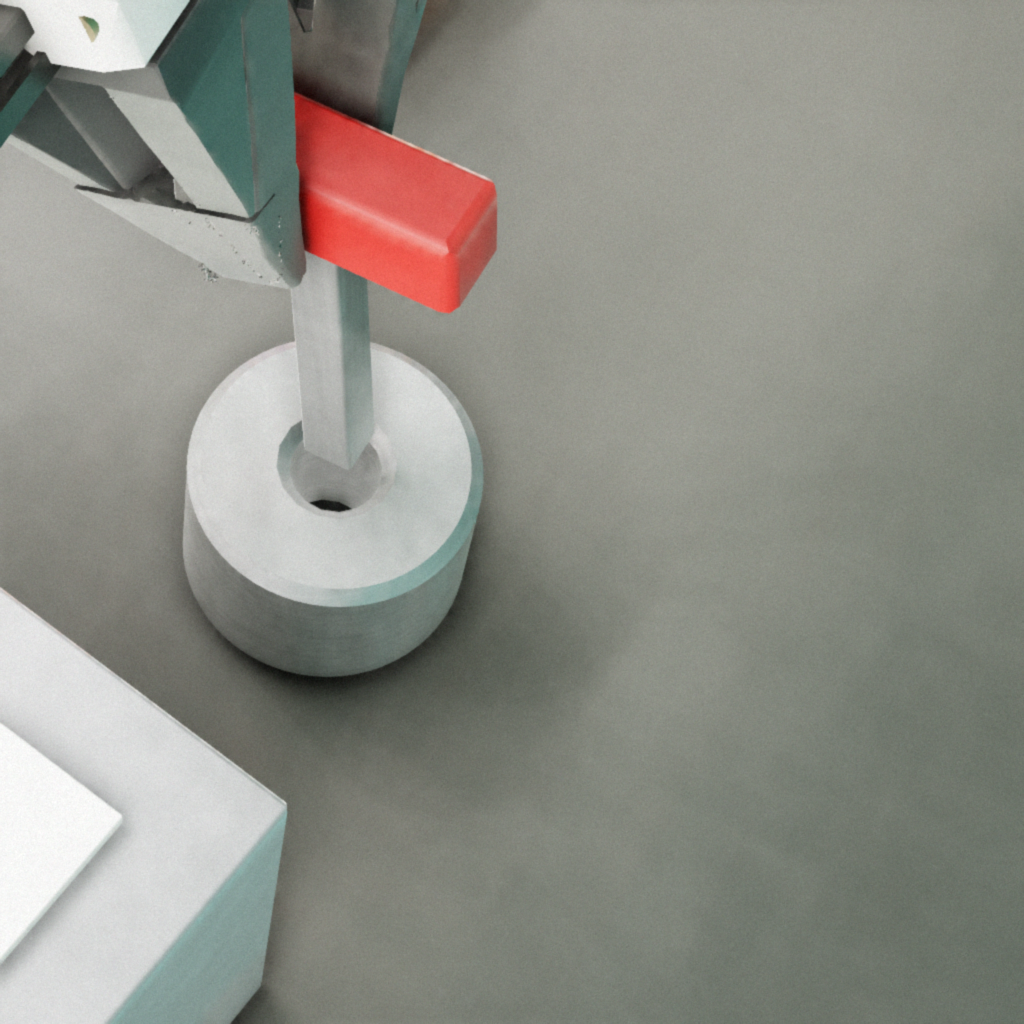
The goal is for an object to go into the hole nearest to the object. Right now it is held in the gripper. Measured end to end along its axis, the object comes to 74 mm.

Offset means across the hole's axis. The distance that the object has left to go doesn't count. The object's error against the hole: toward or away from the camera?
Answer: Away
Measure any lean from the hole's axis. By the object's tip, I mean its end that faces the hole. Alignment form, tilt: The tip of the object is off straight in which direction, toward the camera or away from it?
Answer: The tip is off straight by 5° toward the camera.
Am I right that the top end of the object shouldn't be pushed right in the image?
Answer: No
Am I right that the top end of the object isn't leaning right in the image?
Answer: Yes
